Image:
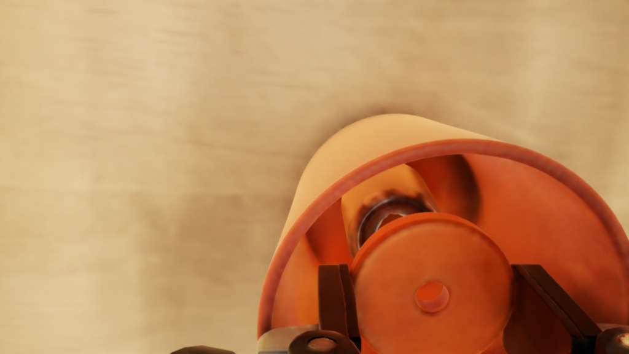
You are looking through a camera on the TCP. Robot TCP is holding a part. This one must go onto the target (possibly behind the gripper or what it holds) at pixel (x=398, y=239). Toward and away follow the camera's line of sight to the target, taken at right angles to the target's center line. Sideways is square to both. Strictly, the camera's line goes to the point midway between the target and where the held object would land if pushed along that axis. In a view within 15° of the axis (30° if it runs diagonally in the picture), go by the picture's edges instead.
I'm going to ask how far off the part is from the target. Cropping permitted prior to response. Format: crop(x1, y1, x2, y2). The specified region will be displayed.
crop(290, 54, 590, 354)
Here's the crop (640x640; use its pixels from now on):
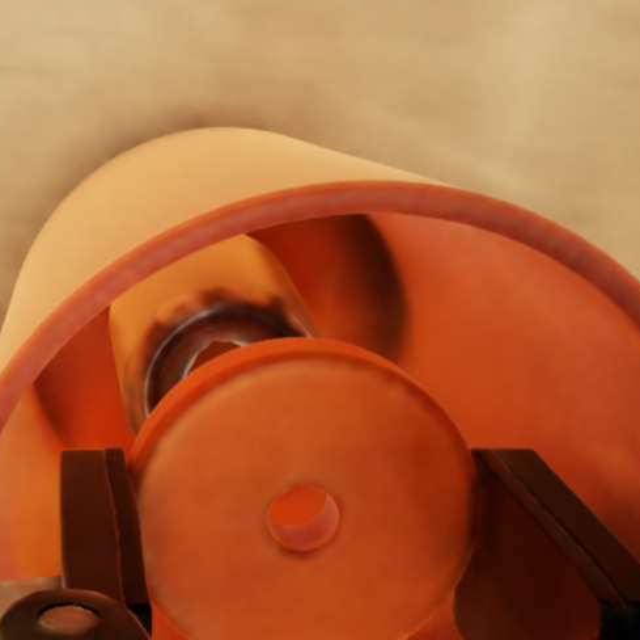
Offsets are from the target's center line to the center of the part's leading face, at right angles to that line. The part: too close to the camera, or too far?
Too far
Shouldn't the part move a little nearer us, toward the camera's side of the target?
Yes
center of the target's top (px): [230, 395]
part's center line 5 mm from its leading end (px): [300, 511]
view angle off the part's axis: 25°
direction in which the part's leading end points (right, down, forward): [-0.04, -0.25, 0.97]
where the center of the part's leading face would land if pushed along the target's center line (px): [252, 402]
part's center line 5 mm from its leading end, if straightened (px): [300, 512]
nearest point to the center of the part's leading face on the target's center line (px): [266, 484]
